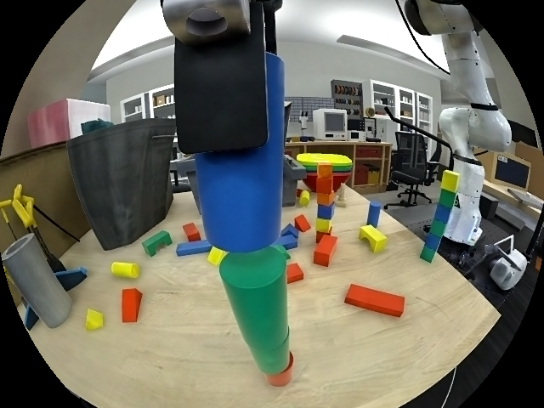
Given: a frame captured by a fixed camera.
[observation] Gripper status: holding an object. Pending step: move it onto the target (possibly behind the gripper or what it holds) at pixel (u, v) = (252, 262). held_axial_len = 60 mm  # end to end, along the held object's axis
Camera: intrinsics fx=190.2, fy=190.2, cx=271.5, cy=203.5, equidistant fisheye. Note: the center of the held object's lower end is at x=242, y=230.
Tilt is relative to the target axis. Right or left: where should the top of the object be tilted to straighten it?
left

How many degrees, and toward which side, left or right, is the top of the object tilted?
3.9 degrees, right

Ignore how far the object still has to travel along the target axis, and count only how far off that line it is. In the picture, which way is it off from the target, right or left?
left

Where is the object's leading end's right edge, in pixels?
x=280, y=227

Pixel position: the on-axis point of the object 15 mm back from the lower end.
x=240, y=193

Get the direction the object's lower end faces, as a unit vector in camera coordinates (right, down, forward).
[-0.01, 0.92, 0.39]

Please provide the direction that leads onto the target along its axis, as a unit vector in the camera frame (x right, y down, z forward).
[0.06, 0.92, 0.39]

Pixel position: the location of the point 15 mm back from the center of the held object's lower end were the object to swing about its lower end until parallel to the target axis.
x=237, y=193

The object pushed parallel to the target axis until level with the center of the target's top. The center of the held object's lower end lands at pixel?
x=248, y=263
